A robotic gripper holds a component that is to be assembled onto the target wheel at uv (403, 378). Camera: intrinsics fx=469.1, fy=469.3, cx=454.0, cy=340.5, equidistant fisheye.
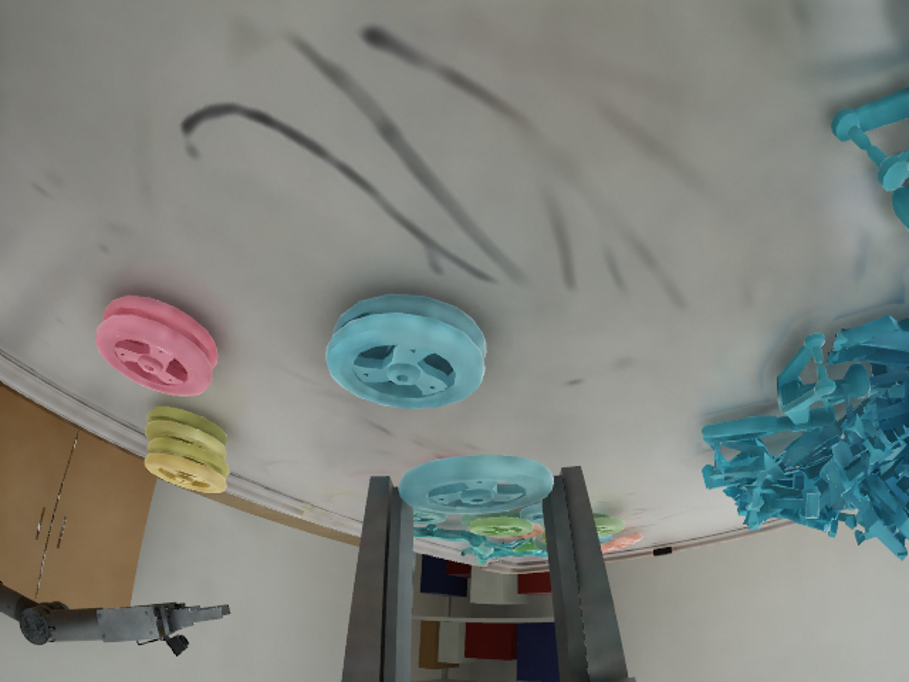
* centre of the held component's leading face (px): [475, 476]
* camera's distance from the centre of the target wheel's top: 8.9 cm
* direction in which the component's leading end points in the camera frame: [-0.03, -0.83, 0.56]
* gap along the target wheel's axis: 14 mm
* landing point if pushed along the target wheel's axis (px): [477, 412]
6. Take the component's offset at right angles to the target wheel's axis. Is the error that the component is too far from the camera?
Yes
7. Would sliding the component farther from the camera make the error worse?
Yes
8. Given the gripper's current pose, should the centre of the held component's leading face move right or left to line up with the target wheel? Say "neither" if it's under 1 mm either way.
left
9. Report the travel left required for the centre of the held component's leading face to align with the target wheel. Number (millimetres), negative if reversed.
15
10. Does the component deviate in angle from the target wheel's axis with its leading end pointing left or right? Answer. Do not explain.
left
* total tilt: 4°
